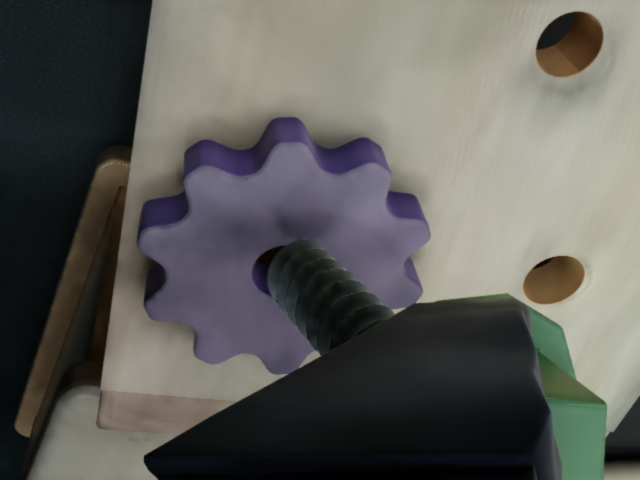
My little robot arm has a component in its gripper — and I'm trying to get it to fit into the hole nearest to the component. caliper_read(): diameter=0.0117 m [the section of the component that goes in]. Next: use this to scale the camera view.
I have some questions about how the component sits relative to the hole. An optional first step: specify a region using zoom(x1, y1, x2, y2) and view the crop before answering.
zoom(60, 120, 420, 480)
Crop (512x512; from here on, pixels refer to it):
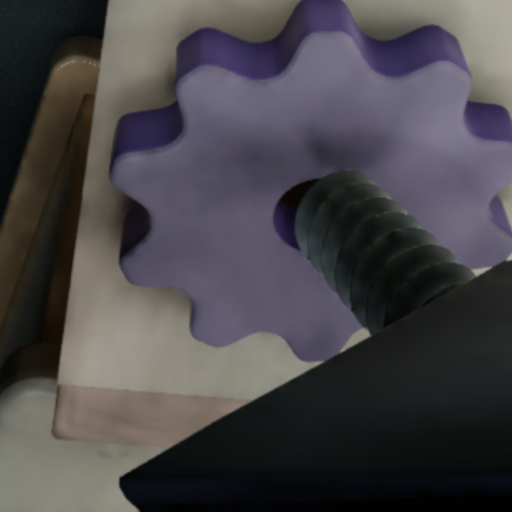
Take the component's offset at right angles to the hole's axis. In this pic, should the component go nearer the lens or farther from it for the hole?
Farther
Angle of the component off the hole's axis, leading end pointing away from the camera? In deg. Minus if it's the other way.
11
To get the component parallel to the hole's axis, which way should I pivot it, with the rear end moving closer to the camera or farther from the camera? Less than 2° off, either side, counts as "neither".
Farther
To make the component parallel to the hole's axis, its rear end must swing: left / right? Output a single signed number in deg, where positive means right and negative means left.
-18
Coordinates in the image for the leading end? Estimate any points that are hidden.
(335, 208)
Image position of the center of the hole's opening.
(321, 217)
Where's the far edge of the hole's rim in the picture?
(326, 252)
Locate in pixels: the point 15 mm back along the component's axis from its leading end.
(389, 265)
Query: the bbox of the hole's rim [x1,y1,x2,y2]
[273, 179, 367, 253]
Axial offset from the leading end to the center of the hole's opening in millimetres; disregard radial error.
7.7 mm
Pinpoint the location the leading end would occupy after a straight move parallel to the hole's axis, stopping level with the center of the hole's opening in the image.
(329, 169)
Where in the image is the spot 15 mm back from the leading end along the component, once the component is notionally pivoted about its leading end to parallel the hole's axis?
(349, 296)
